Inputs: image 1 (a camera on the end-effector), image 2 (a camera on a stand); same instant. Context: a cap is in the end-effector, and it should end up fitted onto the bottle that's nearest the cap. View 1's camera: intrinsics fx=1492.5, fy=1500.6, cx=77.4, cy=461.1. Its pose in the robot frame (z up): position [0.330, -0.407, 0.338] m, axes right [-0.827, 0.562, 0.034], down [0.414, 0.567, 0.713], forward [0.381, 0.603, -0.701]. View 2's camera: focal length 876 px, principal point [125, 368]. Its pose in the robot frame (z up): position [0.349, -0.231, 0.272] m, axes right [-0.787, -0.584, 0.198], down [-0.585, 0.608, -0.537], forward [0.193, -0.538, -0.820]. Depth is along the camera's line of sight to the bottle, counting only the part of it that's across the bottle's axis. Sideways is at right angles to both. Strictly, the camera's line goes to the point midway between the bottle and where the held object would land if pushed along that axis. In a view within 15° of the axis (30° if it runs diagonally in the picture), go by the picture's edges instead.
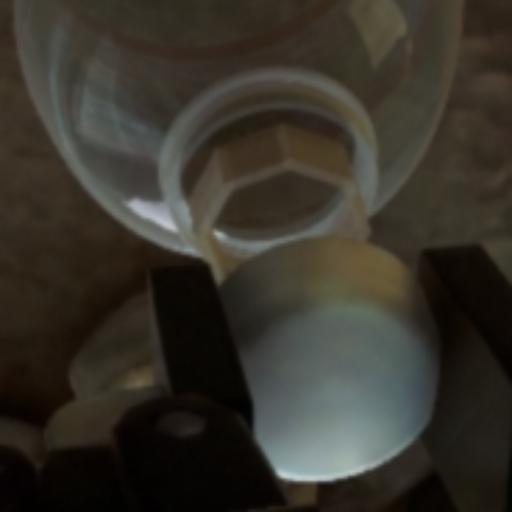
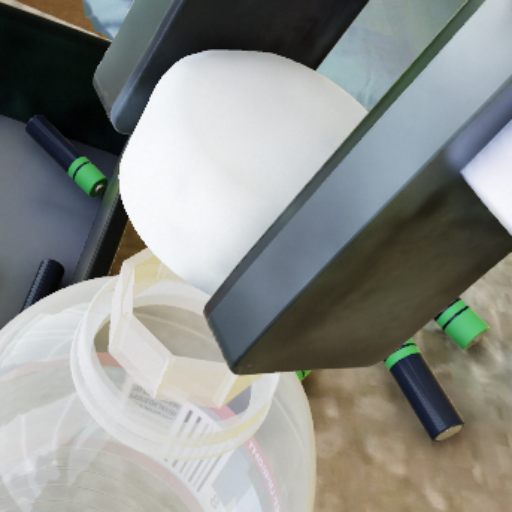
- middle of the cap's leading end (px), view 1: [311, 338]
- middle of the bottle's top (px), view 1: [282, 235]
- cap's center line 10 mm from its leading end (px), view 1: [327, 389]
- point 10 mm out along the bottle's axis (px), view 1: [293, 287]
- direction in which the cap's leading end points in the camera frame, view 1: [-0.05, -0.61, 0.79]
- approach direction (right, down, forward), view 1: [-0.03, -0.71, 0.70]
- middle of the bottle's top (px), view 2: [202, 301]
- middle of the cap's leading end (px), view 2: [240, 210]
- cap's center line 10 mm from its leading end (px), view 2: [285, 138]
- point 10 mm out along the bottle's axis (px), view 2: [226, 248]
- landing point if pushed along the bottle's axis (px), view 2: [195, 311]
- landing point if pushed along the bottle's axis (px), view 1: [291, 244]

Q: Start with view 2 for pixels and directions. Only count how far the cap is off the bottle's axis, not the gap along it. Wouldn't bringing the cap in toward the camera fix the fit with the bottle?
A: No

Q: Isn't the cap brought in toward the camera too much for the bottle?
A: Yes

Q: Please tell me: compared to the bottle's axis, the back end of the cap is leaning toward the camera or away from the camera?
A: away

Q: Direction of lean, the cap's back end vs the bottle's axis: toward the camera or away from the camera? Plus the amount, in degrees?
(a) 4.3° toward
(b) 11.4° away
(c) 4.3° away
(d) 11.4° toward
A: c

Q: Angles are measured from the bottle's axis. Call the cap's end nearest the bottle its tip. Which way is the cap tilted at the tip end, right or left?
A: Left

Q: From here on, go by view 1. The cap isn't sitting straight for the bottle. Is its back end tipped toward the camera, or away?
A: Toward
